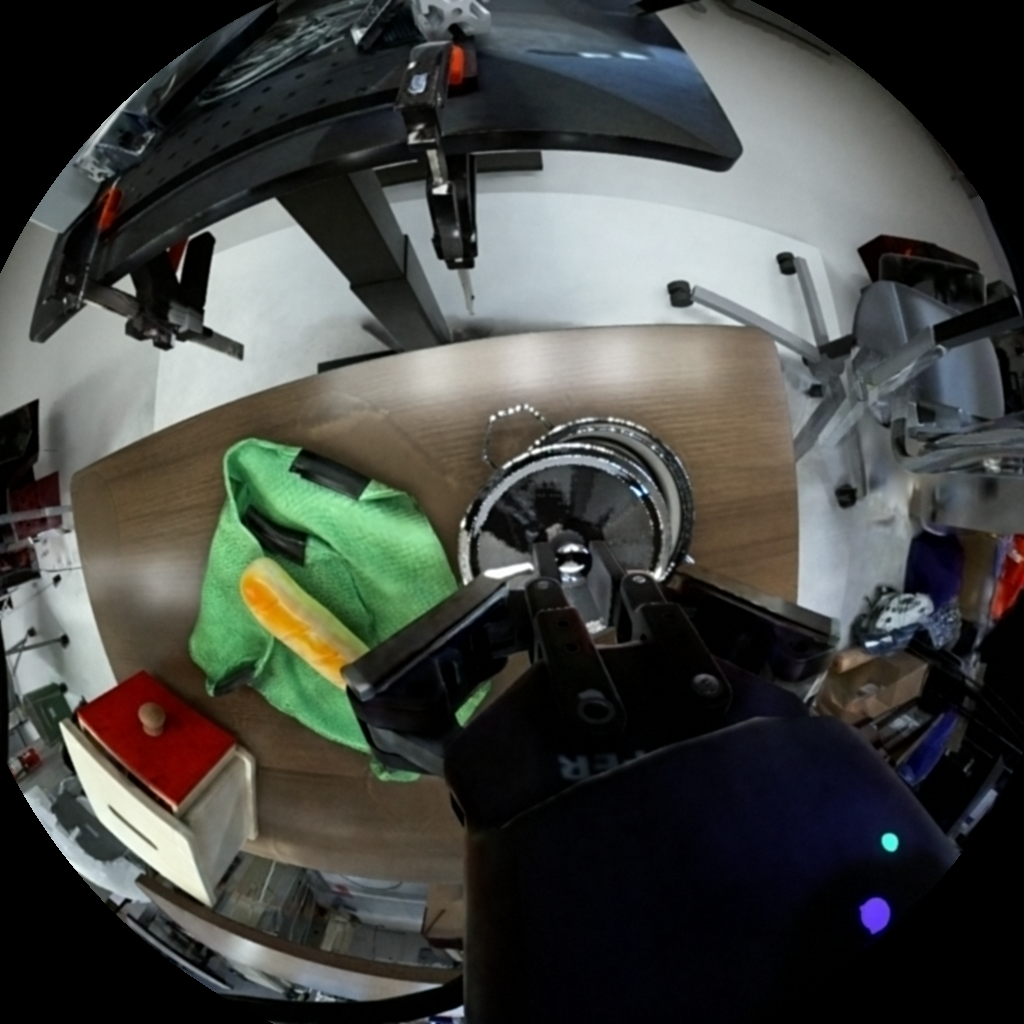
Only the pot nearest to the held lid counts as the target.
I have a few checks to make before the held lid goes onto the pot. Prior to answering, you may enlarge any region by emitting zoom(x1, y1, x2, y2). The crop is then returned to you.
zoom(310, 310, 800, 800)
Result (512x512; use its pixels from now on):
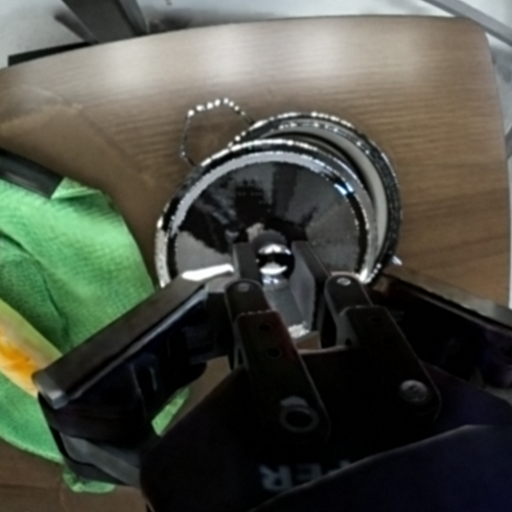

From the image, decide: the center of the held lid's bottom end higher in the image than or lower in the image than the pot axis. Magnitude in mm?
Lower, 12.5 mm

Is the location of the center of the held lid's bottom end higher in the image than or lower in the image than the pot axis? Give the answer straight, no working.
Lower

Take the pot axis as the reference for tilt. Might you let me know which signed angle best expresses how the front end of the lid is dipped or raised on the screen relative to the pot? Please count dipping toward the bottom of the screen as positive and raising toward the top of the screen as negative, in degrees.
-12°

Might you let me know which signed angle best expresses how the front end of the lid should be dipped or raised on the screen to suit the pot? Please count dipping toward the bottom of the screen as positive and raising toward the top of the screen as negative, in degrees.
+12°

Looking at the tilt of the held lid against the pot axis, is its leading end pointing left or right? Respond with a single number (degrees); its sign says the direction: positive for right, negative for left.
0

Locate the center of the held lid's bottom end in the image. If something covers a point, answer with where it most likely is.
(269, 253)

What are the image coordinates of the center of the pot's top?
(306, 221)

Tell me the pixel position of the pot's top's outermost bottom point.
(302, 323)

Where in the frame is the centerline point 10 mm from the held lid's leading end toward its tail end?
(273, 263)

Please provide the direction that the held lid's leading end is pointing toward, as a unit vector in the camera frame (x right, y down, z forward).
[-0.02, -0.30, 0.95]

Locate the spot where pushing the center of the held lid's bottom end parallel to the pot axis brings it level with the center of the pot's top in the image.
(265, 248)
